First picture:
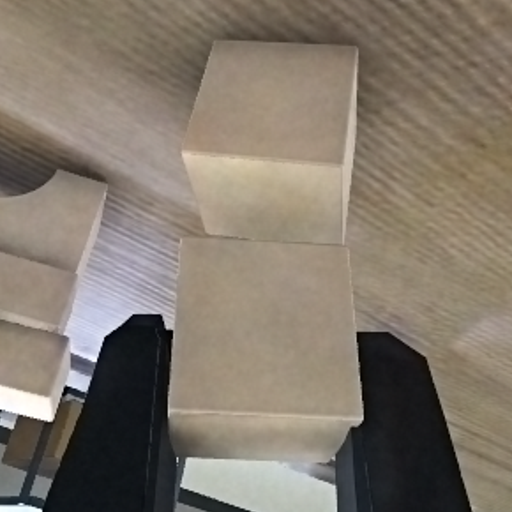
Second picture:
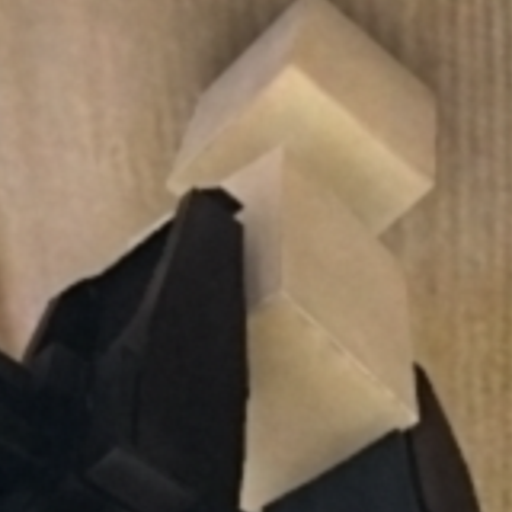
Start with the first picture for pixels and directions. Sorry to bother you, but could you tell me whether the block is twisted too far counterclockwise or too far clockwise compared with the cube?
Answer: Clockwise
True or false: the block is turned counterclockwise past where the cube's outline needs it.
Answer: False
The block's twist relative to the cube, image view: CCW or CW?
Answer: CW
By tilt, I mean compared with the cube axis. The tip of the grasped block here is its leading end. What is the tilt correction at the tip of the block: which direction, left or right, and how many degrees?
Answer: Right, 10°
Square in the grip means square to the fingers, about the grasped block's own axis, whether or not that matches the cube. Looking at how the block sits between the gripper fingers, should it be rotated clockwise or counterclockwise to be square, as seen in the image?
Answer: Counterclockwise
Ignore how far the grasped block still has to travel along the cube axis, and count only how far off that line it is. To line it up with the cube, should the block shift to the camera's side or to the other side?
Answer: the camera's side
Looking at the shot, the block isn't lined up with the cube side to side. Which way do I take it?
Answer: Left
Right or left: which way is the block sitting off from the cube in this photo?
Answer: right
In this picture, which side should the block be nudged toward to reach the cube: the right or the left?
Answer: It should be nudged toward the left.
